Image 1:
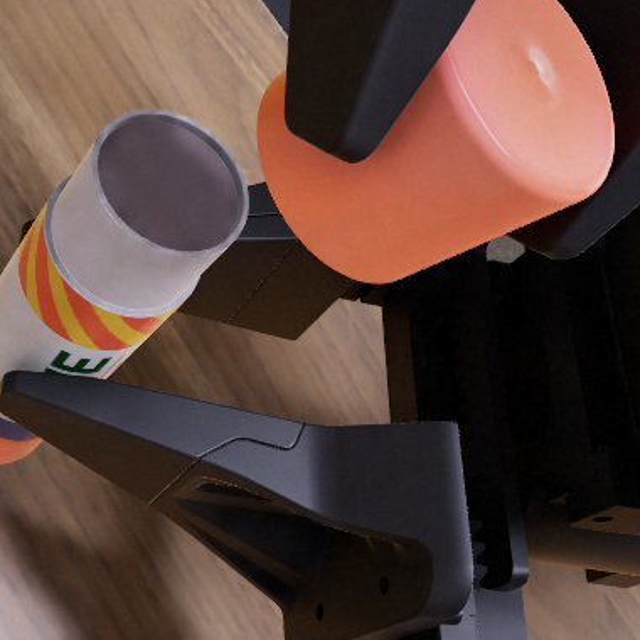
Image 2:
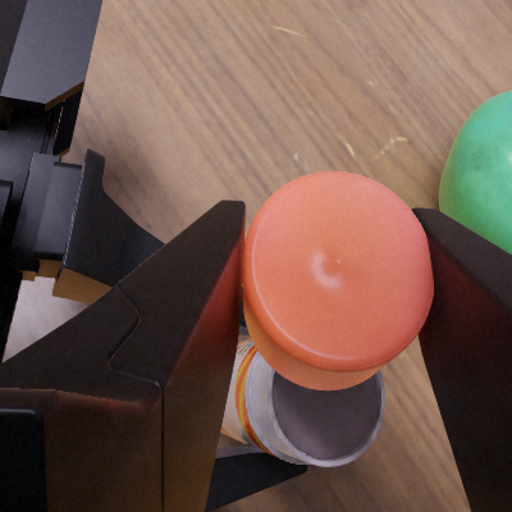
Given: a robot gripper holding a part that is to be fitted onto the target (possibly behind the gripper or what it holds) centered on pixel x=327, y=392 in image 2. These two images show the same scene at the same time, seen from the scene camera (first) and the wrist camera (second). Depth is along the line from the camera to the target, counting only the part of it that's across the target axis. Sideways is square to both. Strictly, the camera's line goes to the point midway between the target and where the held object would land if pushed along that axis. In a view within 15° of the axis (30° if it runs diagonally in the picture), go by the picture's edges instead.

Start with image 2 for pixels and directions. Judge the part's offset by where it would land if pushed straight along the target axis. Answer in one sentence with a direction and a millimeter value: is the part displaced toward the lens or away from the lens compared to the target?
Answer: It is displaced 6.9 mm toward the lens.
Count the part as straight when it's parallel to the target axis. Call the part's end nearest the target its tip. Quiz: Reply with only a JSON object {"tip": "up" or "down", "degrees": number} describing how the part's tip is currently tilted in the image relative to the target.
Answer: {"tip": "down", "degrees": 6.5}
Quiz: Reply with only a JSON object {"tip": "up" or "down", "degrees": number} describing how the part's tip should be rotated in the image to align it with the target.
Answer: {"tip": "up", "degrees": 6.5}
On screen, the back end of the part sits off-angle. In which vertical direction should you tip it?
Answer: Down
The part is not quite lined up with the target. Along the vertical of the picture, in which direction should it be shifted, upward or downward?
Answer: Downward
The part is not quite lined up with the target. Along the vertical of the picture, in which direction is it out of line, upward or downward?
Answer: Upward
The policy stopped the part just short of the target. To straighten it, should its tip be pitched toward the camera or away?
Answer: Its tip should be pitched toward the camera.
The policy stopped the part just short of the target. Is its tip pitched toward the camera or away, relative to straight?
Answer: Its tip is pitched away from the camera.
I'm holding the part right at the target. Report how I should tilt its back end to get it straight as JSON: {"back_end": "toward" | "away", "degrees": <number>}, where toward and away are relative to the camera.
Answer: {"back_end": "away", "degrees": 10.8}
